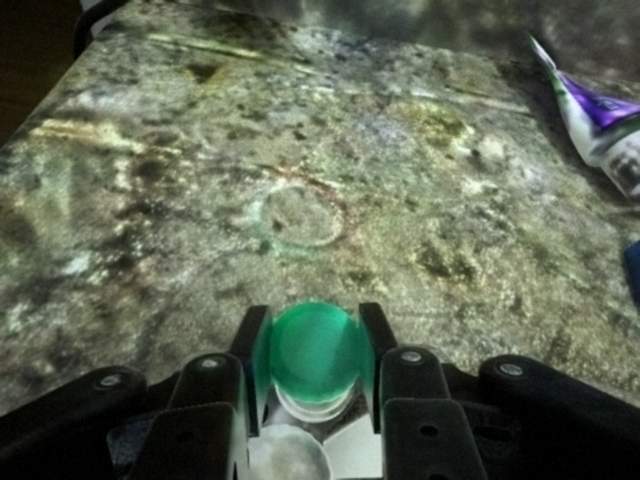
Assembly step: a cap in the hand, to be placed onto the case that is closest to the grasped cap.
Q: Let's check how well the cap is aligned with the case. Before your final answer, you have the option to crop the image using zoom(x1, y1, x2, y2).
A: zoom(240, 270, 420, 450)
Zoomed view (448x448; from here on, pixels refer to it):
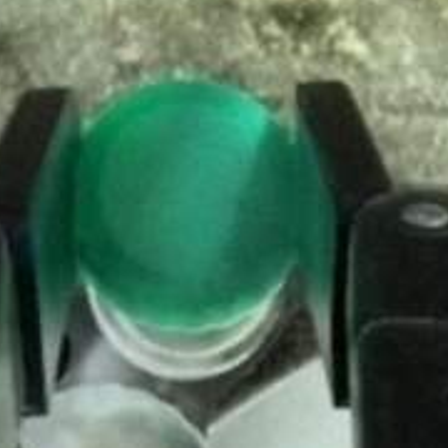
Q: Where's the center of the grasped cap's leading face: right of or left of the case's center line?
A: Left
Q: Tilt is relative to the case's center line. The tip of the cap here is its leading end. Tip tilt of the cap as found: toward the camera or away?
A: As found, the tip is tilted 5° away from the camera.
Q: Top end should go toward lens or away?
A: away
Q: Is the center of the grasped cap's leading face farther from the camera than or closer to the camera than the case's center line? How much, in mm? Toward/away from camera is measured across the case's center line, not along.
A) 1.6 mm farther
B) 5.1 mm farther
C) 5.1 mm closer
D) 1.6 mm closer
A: B
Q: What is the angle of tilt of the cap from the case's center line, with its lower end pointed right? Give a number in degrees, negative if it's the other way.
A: +4
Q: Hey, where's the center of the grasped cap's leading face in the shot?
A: (185, 207)
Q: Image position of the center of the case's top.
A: (190, 259)
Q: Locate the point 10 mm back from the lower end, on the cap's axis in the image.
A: (186, 185)
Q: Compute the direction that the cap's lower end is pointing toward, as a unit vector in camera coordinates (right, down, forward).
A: [-0.02, 0.51, 0.86]
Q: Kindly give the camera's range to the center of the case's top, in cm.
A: 13.8 cm
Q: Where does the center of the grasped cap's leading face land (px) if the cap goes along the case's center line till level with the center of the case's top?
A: (182, 217)
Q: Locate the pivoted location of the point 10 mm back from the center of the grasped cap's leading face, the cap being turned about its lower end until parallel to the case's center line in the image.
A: (193, 180)
